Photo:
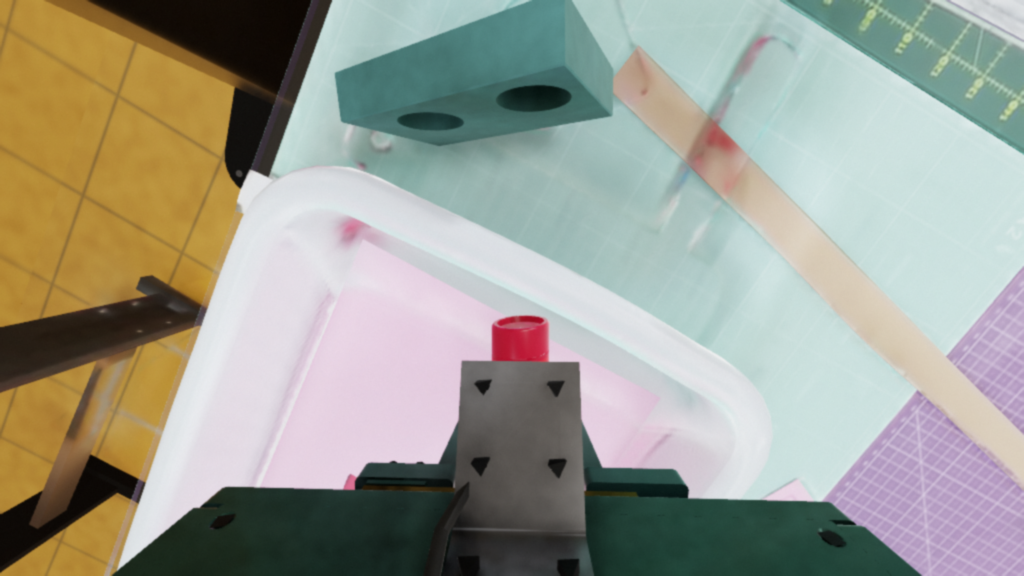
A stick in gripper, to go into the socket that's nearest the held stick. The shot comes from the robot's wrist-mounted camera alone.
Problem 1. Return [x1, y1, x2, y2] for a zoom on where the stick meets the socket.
[300, 40, 710, 450]
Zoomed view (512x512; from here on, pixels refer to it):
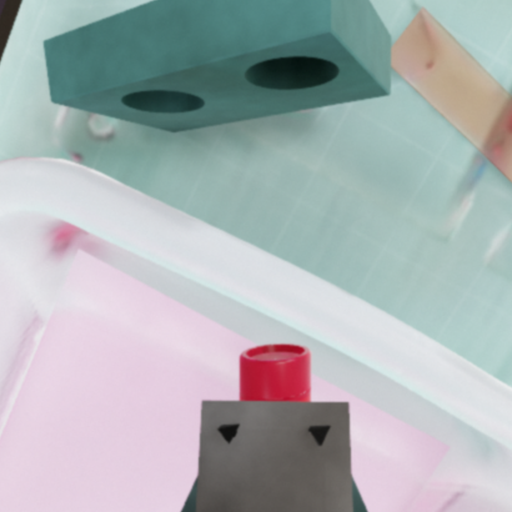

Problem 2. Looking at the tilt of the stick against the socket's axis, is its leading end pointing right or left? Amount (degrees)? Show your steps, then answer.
Leading end at (275, 351)
10 mm back along its center line: (276, 376)
If it were straight, that would be at (276, 376)
The difference has a component of 0.1 px right
At about 2.61 px/mm, that's 0.1 / 2.61 = 0.0 mm
Its rear end leans asin(0.0 / 10) = 0° that way
Answer: 0°

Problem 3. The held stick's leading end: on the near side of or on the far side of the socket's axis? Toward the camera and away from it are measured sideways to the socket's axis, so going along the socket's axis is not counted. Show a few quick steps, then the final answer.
Leading end at (275, 351), socket at (291, 74)
Gap along the axis ≈ 93.5 mm
Pushed straight in, it lands at (264, 84)
Its miss has a component of 7.8 px to the far side
Scale that way ≈ 0.99 px/mm
Offset = 7.8 / 0.99 = 7.9 mm
Answer: Far side

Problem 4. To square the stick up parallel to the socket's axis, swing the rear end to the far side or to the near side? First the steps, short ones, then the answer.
If it were straight, the stick would be seen about 107° from end-on
It's seen about 104° from end-on
Its rear end leans 107 - 104 = 3° to the near side, so its leading end points to the far side
Answer: Far side
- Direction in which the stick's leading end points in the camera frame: [-0.05, -0.99, -0.14]
